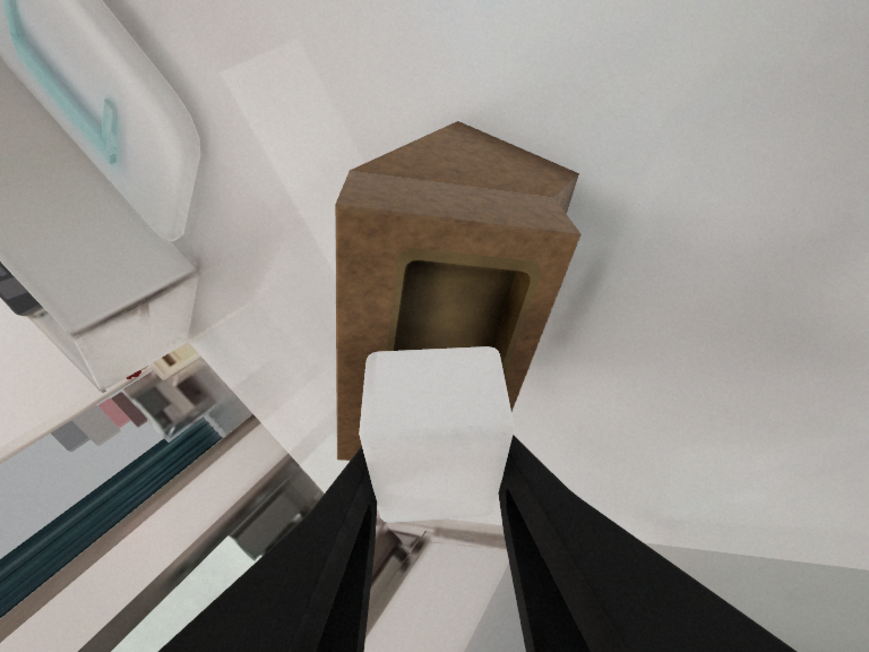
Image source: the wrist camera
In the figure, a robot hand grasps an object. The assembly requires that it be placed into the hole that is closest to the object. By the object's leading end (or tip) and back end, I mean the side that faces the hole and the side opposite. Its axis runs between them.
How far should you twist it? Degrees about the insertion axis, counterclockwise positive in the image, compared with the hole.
-10
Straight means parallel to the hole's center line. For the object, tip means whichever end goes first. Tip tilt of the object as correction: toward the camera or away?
As correction, the tip should be tilted 8° away from the camera.
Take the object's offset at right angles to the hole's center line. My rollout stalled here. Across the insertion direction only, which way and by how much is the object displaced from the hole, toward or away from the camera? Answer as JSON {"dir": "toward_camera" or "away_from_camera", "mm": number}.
{"dir": "away_from_camera", "mm": 7.9}
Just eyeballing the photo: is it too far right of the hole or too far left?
It's too far left.
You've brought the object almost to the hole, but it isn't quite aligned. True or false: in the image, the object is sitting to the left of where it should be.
True
